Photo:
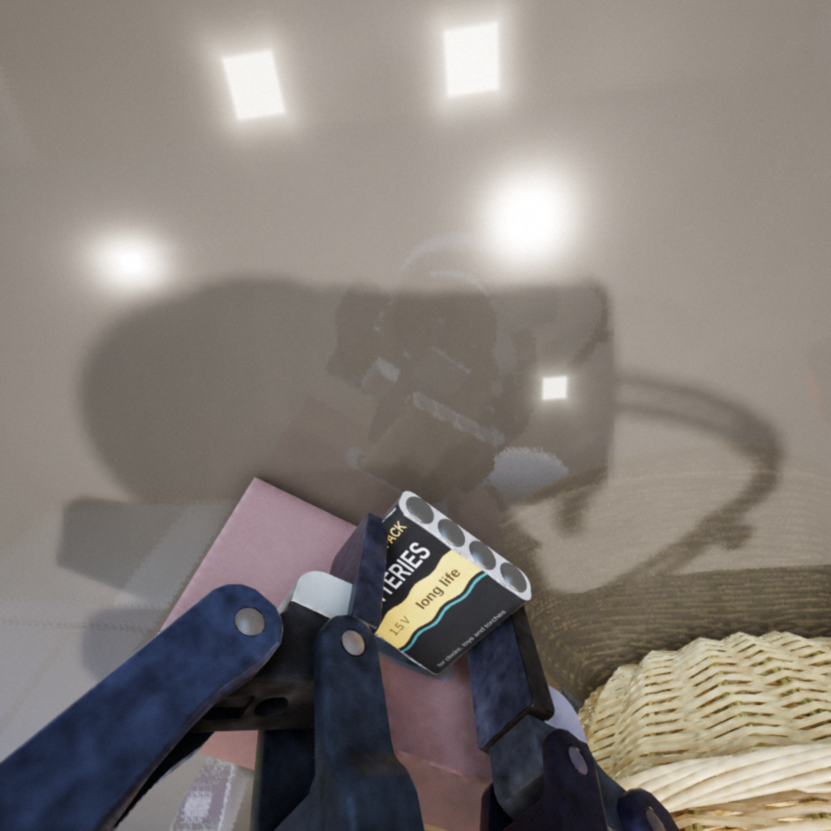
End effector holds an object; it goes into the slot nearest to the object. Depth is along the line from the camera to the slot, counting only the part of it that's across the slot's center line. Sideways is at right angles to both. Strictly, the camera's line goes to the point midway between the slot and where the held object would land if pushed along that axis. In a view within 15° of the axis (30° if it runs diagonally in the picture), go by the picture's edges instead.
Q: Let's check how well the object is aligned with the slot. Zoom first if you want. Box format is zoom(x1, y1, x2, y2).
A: zoom(240, 510, 510, 780)
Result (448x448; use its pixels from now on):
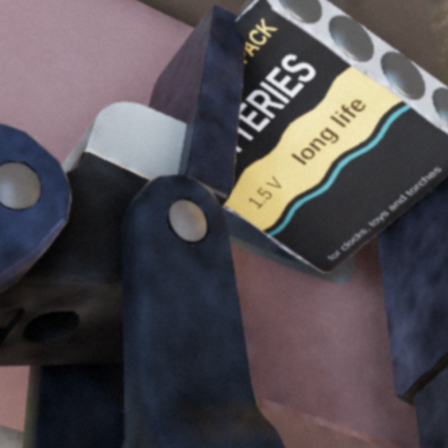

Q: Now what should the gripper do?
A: Swing the object's rear end 2° closer to the camera, pivoting on its leading end. Roll it 12° counterclockwise, as seen from its rear end. Shift the object 2 mm closer to the camera. Then guide it straight in.

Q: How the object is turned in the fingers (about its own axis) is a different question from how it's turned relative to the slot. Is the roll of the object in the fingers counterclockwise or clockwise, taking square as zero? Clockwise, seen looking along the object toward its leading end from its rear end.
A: Clockwise
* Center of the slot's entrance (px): (230, 203)
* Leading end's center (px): (240, 192)
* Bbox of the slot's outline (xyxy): [112, 129, 330, 276]
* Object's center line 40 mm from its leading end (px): (368, 66)
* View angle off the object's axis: 45°
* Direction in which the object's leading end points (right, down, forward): [-0.56, 0.73, 0.39]
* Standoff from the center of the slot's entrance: 2 mm
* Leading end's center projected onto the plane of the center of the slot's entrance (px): (235, 197)
